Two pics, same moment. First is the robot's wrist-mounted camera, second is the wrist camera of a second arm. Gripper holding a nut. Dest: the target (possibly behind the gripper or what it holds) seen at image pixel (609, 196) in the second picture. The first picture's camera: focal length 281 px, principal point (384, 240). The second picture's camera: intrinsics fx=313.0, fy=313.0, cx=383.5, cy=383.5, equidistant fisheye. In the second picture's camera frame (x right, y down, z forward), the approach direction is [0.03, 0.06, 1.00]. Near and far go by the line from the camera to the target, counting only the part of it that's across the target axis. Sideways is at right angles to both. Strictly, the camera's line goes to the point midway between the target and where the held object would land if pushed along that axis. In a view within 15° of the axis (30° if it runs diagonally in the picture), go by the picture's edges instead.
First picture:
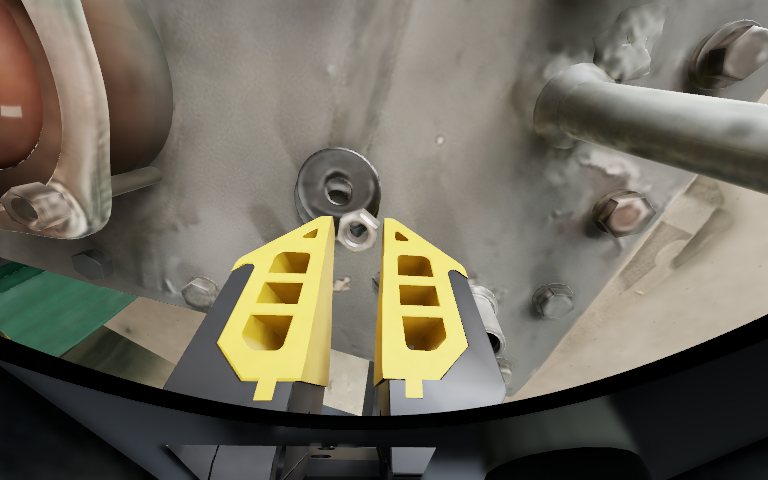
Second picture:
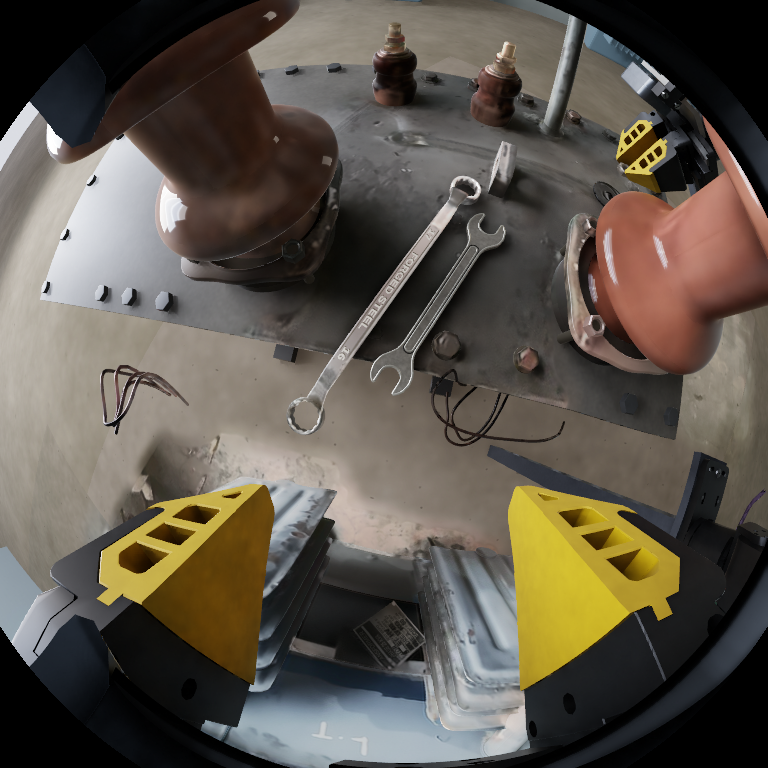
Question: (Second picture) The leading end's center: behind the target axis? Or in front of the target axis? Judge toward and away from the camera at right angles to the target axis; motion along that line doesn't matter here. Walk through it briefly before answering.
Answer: The second picture: leading end at (622, 171), target at (609, 196)
The first picture: leading end at (360, 228), target at (338, 191)
Let g be the gap along the axis, d the offset away from the second picture's camera, and s the offset downward in the second picture
s ≈ -8.5 mm
In the second picture it looks 33.6 mm out along the axis: 0.82 g + 0.58 d + 0.01 s = 33.6
In the first picture it looks 15.8 mm across the axis (right is positive): 0.97 d - 0.23 s = 15.8
Solving: g = 31.0 mm, d = 14.3 mm
Final answer: behind
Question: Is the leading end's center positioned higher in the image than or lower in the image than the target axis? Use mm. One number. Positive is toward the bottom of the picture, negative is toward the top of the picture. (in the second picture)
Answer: -8.5
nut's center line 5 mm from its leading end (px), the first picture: (358, 232)
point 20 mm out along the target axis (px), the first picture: (329, 204)
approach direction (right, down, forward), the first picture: [0.07, -0.44, 0.89]
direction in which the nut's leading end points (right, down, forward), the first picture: [0.09, -0.36, 0.93]
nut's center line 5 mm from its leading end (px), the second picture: (624, 169)
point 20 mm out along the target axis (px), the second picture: (618, 187)
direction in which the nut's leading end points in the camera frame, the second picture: [0.12, 0.04, 0.99]
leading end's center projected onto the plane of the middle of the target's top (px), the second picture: (608, 186)
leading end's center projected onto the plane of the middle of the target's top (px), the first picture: (369, 203)
